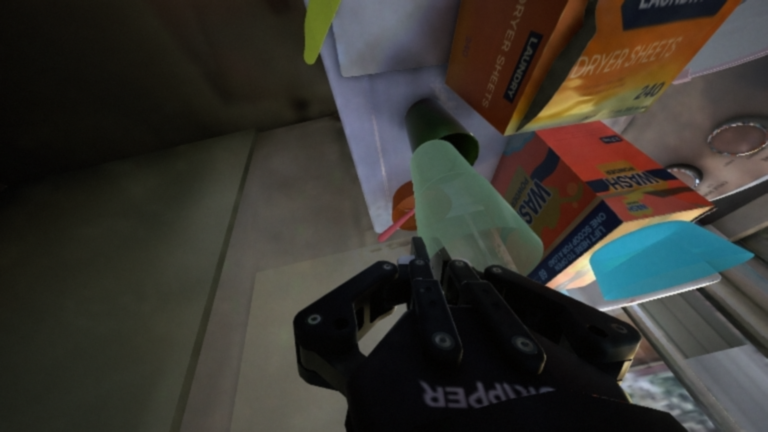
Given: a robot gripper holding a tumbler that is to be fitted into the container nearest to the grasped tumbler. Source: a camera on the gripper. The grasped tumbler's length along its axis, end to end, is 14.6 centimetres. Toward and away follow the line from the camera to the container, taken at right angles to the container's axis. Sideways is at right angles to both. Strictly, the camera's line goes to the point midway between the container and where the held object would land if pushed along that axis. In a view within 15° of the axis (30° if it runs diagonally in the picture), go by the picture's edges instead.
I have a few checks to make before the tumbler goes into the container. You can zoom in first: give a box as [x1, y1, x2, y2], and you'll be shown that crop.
[310, 40, 560, 290]
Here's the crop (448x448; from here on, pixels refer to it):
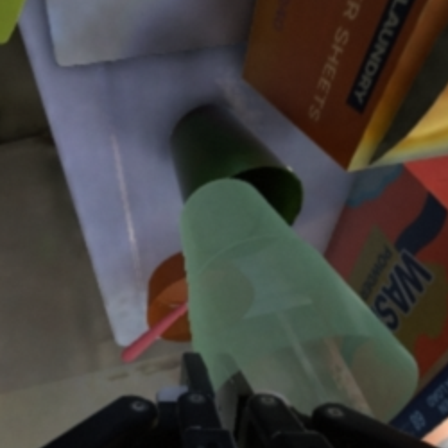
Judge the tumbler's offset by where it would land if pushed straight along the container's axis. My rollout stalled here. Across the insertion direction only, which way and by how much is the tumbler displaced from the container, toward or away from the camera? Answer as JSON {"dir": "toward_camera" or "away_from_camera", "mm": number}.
{"dir": "toward_camera", "mm": 19.7}
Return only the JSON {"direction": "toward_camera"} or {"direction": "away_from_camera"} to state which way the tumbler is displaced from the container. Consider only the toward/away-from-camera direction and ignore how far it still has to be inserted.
{"direction": "toward_camera"}
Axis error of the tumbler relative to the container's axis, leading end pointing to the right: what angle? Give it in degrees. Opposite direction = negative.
0
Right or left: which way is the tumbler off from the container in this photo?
It's off to the left.
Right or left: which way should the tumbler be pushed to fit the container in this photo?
It should be pushed to the right.
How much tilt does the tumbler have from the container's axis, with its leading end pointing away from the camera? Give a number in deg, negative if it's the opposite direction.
12
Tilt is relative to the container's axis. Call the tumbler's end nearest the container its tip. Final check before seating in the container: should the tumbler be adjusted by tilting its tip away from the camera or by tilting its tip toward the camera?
It should be adjusted by tilting its tip 12° toward the camera.
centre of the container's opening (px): (246, 217)
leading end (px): (220, 217)
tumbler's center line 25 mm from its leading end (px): (229, 237)
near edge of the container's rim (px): (227, 178)
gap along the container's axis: 7.7 mm
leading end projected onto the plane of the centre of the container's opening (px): (216, 209)
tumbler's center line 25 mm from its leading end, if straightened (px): (233, 243)
